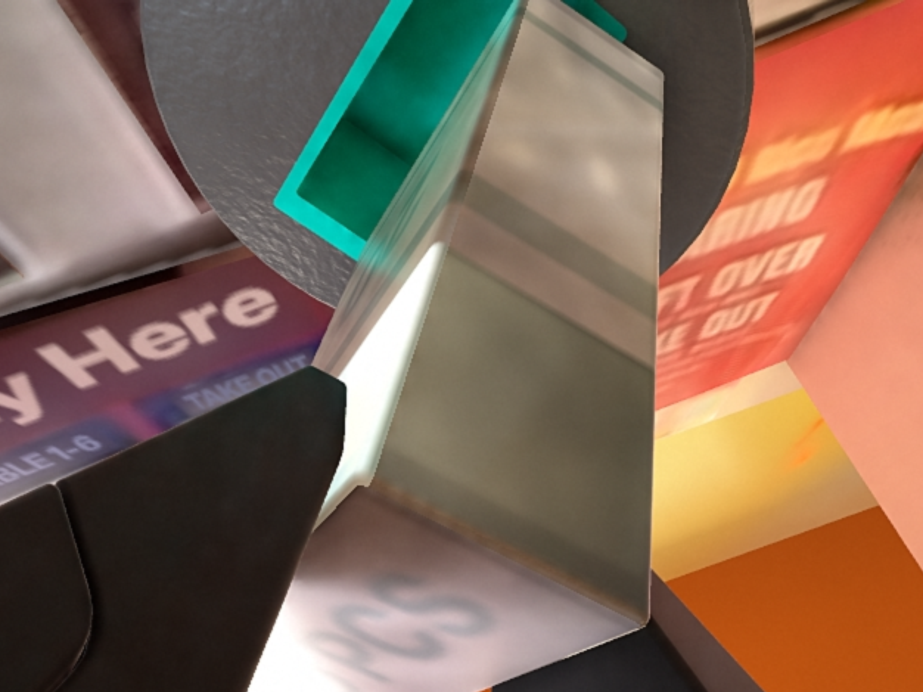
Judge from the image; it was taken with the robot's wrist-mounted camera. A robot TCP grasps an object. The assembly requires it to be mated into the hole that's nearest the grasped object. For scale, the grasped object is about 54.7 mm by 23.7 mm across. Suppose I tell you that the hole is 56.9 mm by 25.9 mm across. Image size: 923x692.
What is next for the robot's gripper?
Tilt the object's tail end 4.2° farther from the camera, pivoting on its leading end. Turn it 5.1° clockwise, as seen from its tail end. Move the object 14.1 mm left and 4.8 mm farther from the camera. Then push it straight in.
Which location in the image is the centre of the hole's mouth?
[419, 133]
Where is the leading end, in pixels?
[491, 175]
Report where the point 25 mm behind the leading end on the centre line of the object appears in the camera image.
[463, 267]
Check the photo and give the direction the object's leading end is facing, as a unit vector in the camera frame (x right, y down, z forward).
[0.25, -0.75, 0.62]
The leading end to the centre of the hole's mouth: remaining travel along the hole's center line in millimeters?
9.5 mm
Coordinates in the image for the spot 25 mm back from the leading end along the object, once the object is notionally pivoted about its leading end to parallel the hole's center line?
[456, 274]
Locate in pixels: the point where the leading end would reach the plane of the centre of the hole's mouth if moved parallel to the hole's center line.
[502, 142]
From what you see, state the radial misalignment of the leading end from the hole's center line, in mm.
14.9
